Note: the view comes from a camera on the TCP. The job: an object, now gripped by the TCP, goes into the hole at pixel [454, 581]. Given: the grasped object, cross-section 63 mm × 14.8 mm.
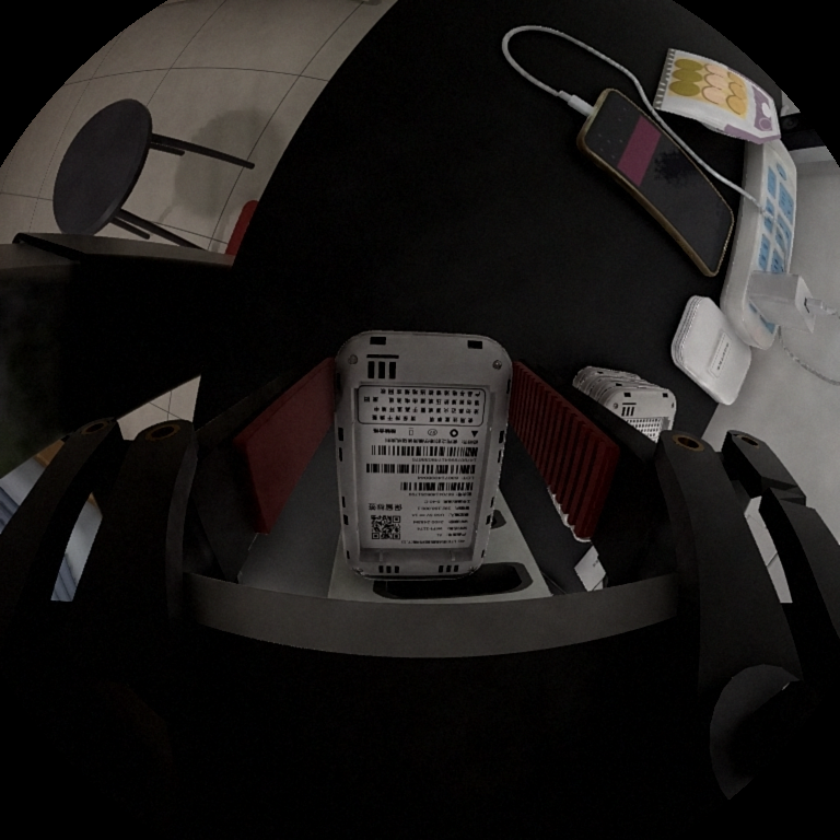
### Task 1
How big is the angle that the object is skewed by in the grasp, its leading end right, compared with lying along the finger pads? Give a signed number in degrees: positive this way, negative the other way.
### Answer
-1

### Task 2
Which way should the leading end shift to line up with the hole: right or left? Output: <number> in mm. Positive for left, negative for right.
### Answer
-20

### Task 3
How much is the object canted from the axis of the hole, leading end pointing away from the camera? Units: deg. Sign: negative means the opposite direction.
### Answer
-2
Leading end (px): [414, 574]
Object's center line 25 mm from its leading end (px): [416, 534]
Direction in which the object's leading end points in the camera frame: [-0.04, 0.95, 0.32]
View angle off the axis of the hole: 43 deg

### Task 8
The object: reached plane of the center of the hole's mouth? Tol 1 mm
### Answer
No
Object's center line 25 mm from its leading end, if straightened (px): [415, 535]
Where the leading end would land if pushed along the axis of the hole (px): [413, 580]
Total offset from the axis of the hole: 20 mm
